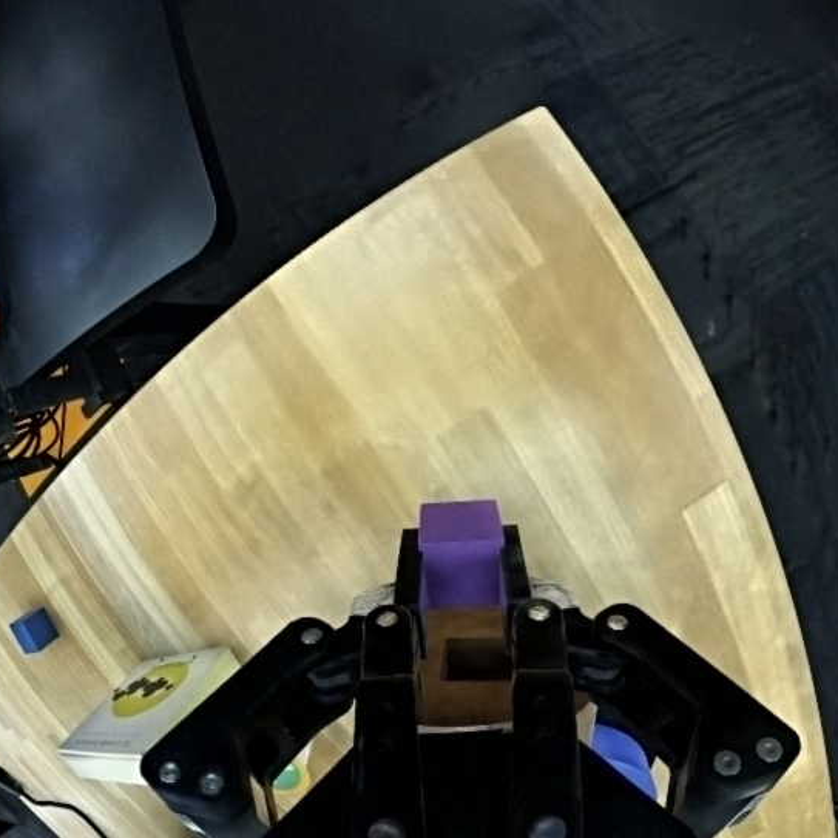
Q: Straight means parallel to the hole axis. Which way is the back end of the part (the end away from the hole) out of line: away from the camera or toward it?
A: Toward it
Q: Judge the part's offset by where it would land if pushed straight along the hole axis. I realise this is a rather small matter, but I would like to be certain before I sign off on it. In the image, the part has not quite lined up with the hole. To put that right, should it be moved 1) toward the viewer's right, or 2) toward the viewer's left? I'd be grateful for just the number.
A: 1
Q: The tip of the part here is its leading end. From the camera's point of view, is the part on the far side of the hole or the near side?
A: The near side
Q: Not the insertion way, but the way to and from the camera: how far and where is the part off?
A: 4 mm too close to the camera
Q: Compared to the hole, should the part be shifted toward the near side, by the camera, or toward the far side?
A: Toward the far side, 4 mm.
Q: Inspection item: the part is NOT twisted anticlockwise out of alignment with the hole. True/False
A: False
